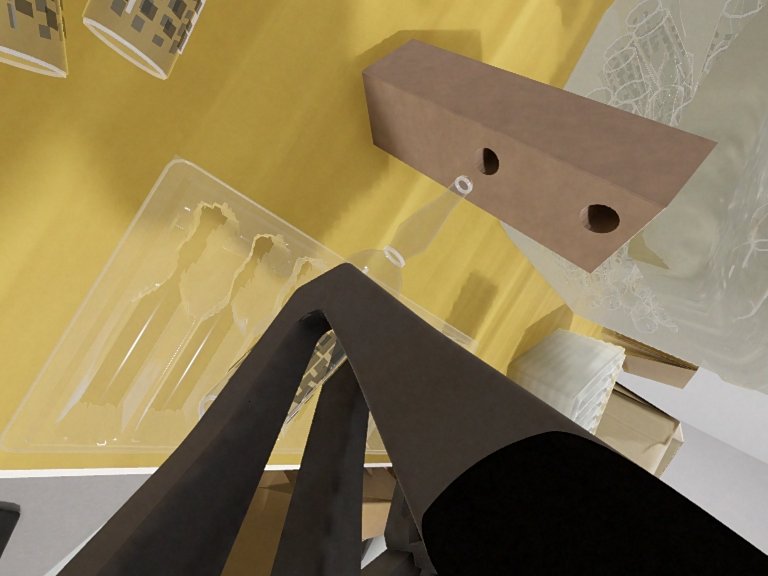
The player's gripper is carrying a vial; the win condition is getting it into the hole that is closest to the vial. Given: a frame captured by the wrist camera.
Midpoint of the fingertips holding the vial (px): [346, 301]
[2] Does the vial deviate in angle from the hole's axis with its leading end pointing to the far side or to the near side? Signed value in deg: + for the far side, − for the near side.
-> -1
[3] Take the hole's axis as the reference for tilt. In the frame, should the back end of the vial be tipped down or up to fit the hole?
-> up
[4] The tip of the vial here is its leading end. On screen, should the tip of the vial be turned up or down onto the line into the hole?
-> down
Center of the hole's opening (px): [486, 161]
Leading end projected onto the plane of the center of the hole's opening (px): [495, 156]
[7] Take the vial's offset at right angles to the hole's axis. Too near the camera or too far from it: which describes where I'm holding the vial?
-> Too near the camera.
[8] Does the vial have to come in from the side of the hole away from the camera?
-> No
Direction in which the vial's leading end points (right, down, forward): [0.67, -0.71, 0.22]
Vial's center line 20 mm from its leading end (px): [424, 225]
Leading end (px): [469, 178]
